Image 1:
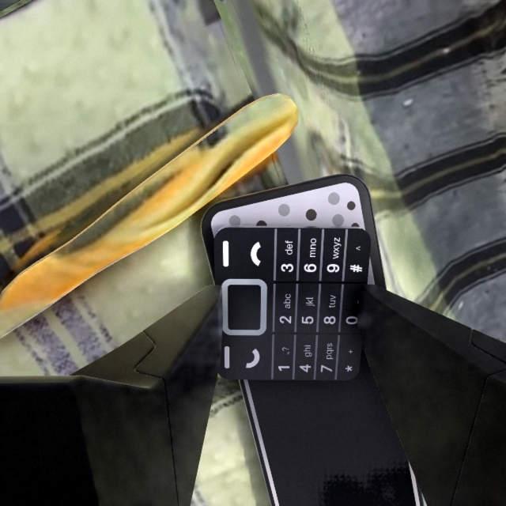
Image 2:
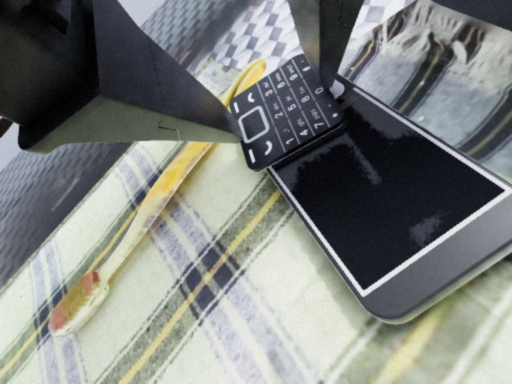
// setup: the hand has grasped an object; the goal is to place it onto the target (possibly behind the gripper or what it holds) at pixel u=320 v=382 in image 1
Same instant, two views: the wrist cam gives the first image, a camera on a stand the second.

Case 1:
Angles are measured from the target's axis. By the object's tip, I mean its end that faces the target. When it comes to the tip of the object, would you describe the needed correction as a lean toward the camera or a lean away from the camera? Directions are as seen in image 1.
Away
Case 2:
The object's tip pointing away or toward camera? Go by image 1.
toward
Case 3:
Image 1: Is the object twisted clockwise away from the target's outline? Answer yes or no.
Yes
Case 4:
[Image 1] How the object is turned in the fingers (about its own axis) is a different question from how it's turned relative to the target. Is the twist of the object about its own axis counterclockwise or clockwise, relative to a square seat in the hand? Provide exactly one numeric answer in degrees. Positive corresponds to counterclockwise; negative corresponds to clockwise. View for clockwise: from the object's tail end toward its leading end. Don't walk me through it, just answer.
-1
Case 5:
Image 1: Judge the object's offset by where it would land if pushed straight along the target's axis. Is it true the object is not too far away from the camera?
Yes
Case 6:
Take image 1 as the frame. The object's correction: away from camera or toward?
Away from the camera.
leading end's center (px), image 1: (289, 304)
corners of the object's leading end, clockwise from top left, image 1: (214, 225), (369, 226), (356, 375), (217, 374)
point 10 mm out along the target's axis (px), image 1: (326, 401)
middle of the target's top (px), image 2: (326, 143)
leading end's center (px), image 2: (281, 112)
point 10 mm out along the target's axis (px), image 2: (317, 126)
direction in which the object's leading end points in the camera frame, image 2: [0.48, 0.41, 0.78]
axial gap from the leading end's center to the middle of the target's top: 3 mm
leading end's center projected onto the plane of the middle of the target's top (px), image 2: (284, 116)
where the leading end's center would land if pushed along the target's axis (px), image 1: (288, 301)
